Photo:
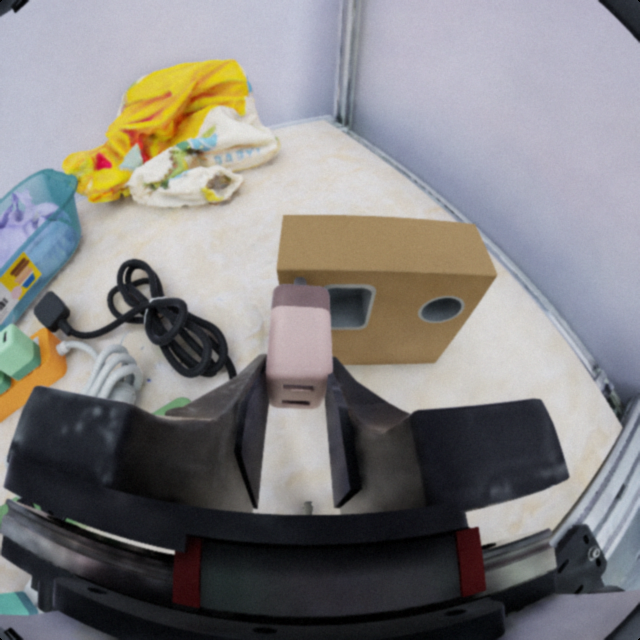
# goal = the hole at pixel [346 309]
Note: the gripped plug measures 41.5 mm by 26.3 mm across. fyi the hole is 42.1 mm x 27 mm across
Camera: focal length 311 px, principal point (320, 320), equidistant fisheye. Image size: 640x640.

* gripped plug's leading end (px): (299, 285)
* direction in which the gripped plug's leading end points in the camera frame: [-0.02, -0.82, 0.57]
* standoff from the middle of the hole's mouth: 1.9 mm
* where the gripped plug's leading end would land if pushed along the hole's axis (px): (299, 282)
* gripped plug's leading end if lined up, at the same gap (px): (346, 312)
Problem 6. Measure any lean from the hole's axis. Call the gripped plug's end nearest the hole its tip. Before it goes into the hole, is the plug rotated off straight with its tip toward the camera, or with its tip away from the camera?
It's rotated with its tip away from the camera.
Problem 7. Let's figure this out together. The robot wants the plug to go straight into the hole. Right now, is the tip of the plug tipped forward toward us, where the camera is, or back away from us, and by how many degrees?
Back away from us, 3 degrees.
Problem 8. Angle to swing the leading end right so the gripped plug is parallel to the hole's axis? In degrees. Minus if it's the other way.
1
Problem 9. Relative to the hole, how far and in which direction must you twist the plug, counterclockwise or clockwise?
Twist it 7° counterclockwise.
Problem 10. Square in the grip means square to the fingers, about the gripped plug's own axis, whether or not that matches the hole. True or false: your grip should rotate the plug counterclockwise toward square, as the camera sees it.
True
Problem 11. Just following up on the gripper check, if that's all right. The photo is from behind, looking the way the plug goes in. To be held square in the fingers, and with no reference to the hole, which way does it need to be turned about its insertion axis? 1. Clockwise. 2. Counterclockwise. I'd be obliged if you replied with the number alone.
2
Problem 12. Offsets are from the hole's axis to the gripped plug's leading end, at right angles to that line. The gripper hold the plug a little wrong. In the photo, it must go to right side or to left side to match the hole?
Right side
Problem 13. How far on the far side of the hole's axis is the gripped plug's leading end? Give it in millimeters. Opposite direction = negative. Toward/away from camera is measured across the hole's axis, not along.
-26.1
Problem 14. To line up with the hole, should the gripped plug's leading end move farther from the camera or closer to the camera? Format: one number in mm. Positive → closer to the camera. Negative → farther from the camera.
-26.1
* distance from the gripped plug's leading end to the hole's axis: 37.2 mm
